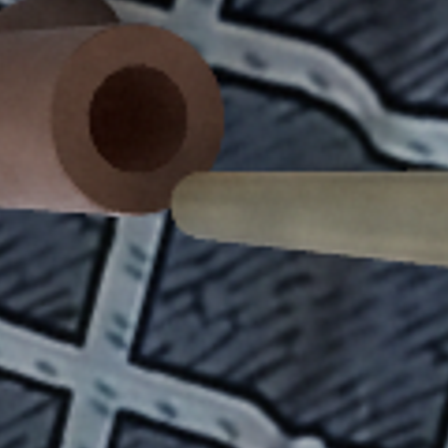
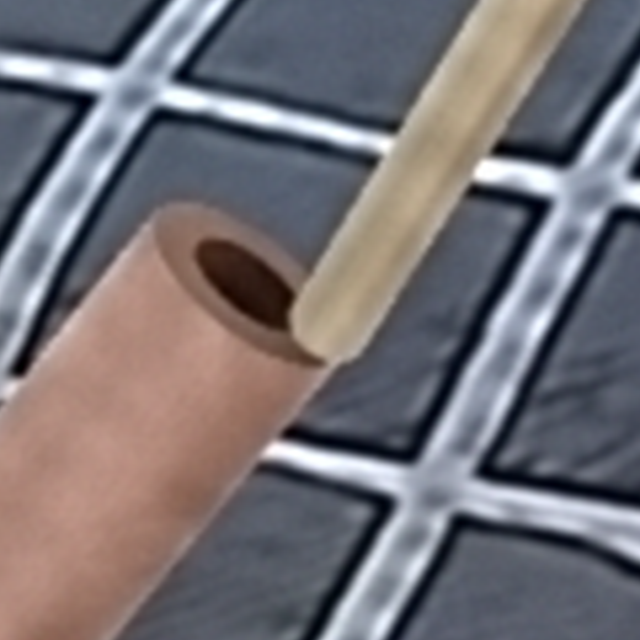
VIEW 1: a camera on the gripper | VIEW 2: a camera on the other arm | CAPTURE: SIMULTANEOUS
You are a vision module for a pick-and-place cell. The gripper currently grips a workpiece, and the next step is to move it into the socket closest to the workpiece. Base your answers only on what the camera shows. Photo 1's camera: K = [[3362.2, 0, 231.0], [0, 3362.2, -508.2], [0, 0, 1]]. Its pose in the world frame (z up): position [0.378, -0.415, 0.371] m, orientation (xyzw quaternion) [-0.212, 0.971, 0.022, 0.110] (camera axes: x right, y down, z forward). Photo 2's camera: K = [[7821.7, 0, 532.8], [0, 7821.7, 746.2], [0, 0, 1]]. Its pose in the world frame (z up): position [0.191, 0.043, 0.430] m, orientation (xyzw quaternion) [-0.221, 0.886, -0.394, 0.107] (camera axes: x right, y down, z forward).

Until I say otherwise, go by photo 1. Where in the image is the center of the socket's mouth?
(138,119)

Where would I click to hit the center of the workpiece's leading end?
(198,205)

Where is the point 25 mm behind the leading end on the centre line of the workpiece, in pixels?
(283,209)

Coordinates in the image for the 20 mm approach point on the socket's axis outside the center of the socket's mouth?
(226,119)

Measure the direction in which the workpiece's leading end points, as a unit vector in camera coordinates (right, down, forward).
[-0.29, 0.18, 0.94]

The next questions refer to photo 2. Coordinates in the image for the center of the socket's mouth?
(249,284)

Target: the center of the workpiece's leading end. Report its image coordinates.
(319,341)

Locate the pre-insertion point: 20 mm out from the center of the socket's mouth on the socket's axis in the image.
(409,85)

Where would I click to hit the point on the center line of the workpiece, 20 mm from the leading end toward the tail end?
(455,123)

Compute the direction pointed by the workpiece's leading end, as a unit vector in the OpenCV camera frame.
[-0.49, 0.74, 0.46]

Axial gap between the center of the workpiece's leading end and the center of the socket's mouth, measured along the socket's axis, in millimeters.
2.8 mm

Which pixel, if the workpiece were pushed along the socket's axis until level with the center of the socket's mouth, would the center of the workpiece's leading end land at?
(296,369)

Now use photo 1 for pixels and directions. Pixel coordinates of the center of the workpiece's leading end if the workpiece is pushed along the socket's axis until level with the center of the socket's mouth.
(186,204)

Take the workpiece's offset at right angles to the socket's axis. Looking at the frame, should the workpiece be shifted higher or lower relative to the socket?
Higher

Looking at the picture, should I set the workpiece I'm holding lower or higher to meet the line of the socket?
higher

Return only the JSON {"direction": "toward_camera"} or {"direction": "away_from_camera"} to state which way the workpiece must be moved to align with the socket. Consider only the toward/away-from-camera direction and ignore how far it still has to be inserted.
{"direction": "toward_camera"}

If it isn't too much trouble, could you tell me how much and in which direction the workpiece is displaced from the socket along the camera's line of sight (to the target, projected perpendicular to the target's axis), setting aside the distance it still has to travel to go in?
4.9 mm away from the camera

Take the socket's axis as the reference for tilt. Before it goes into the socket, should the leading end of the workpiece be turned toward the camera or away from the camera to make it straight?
toward
